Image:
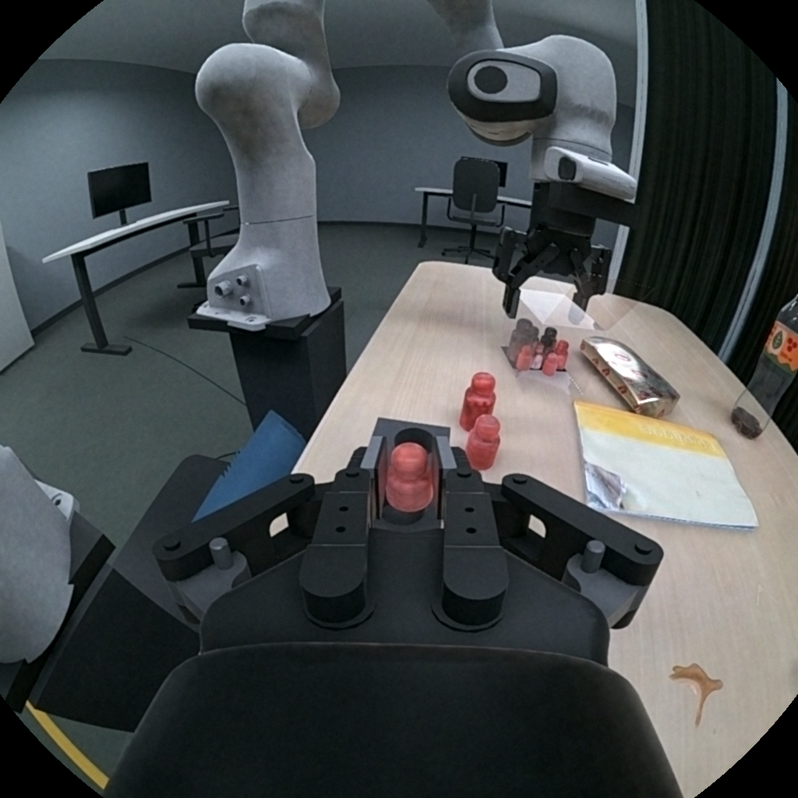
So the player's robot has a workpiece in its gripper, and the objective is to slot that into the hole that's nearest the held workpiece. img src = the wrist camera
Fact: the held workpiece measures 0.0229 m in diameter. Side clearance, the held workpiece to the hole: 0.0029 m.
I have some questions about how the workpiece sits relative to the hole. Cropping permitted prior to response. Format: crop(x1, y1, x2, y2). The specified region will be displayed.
crop(300, 440, 490, 630)
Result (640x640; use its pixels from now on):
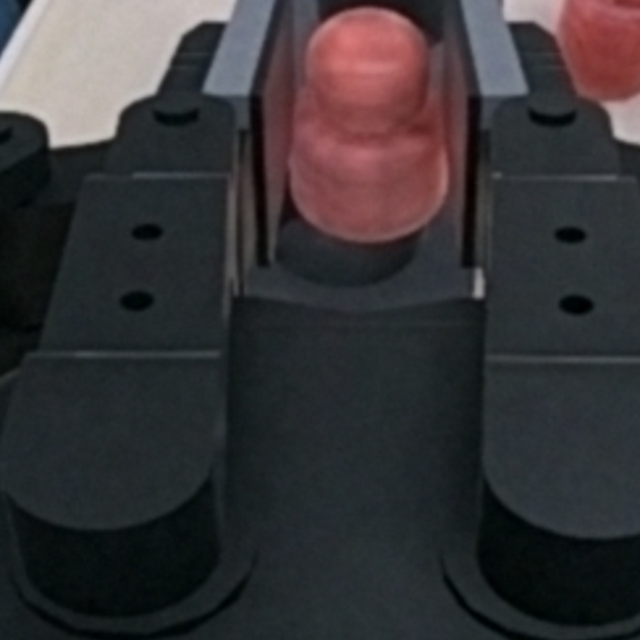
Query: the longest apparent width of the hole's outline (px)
169
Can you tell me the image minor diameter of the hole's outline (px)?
136
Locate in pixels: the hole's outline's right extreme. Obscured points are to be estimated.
(427, 224)
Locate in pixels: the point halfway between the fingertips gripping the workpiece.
(367, 73)
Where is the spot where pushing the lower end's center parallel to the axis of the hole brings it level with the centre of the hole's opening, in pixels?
(359, 269)
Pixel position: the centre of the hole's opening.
(343, 216)
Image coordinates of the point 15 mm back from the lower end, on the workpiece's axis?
(368, 112)
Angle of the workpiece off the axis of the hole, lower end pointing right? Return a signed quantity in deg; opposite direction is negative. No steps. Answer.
4.1
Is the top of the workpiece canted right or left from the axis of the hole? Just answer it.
left
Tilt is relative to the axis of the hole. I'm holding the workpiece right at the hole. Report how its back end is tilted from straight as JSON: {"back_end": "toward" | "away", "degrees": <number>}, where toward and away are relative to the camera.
{"back_end": "away", "degrees": 3.9}
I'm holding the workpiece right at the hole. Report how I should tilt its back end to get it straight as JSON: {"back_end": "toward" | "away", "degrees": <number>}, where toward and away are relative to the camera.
{"back_end": "toward", "degrees": 3.9}
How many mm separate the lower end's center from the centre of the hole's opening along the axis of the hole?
23 mm
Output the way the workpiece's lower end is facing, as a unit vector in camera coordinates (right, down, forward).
[0.02, 0.84, 0.54]
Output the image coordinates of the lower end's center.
(368, 184)
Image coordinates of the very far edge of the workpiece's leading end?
(373, 128)
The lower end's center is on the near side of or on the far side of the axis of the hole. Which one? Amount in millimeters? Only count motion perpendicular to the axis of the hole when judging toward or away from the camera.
10 mm to the near side
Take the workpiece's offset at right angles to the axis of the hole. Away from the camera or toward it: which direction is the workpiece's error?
Toward the camera.
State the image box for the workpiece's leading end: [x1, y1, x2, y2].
[291, 128, 445, 244]
